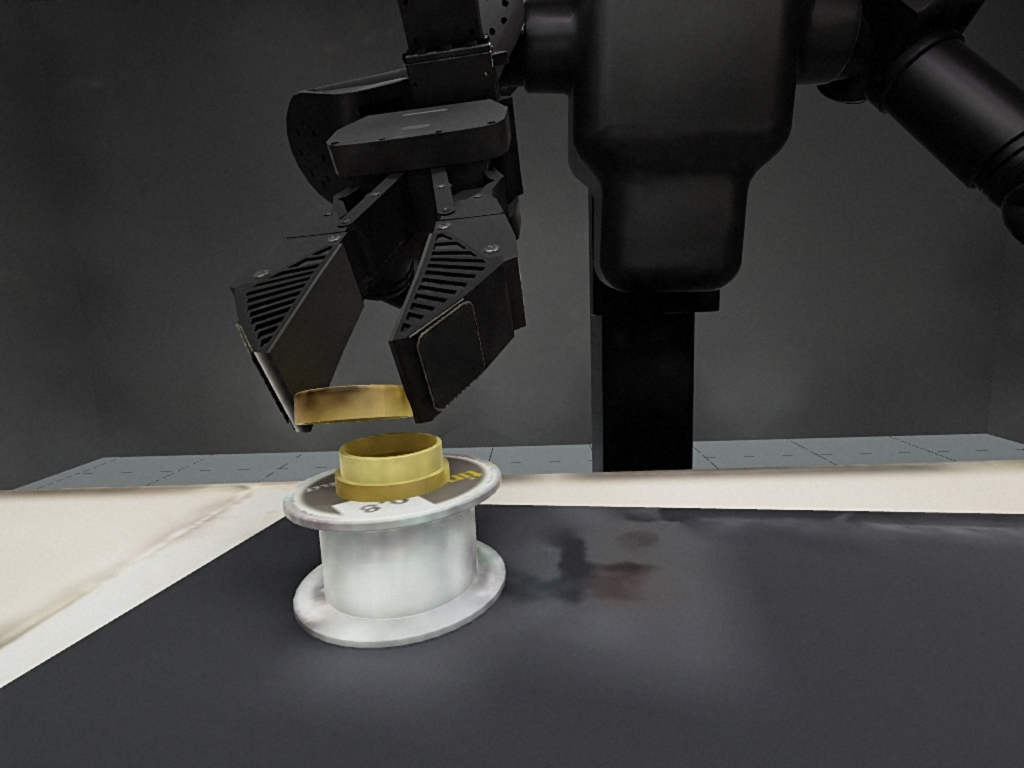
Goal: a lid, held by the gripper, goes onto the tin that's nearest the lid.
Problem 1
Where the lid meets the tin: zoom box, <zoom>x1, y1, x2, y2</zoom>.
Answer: <zoom>220, 260, 500, 540</zoom>
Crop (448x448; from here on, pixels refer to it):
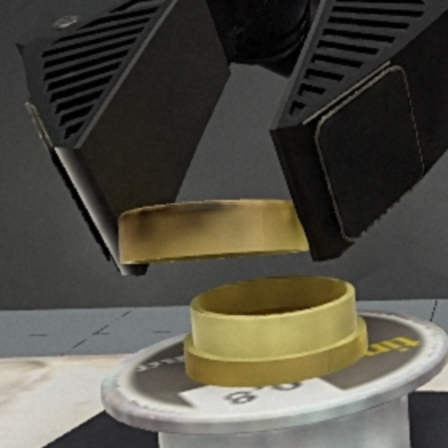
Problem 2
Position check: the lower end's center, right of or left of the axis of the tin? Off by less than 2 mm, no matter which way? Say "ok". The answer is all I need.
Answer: Left
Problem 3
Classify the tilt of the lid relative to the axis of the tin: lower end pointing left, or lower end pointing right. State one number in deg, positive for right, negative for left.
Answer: -1
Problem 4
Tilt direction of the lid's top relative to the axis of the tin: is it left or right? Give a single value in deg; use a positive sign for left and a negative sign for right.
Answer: -1
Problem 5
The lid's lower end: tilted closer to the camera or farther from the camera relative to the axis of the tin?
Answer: Closer
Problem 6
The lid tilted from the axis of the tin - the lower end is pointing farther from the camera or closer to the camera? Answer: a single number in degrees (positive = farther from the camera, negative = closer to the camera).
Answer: -13
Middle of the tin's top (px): (273, 294)
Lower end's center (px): (218, 256)
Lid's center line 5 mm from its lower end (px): (216, 226)
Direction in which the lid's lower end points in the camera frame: [0.08, 0.99, -0.07]
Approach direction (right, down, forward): [0.04, 0.99, 0.15]
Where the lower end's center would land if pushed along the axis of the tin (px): (221, 298)
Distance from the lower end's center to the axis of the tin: 8.5 mm
